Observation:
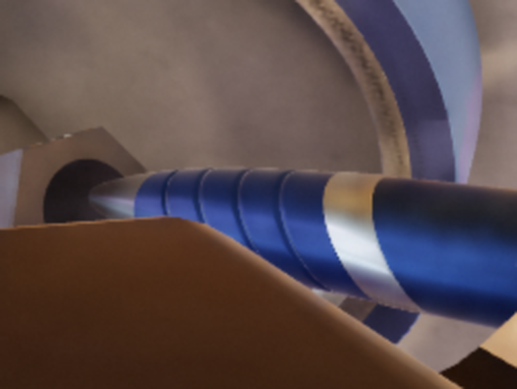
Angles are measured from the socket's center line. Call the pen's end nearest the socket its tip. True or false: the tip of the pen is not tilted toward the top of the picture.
False

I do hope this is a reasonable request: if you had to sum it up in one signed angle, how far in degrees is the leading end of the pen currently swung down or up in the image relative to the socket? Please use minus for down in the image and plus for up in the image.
+13°

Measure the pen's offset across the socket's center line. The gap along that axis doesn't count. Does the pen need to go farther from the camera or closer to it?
Closer to the camera, by 1 mm.

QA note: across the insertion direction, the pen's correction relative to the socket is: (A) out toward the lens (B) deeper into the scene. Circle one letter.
A

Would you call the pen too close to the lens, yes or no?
No

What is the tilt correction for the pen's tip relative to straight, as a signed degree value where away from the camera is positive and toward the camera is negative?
-5°

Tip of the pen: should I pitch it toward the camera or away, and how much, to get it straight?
Toward, 5°

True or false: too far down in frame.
False

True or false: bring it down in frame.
True

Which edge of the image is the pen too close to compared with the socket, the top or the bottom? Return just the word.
top
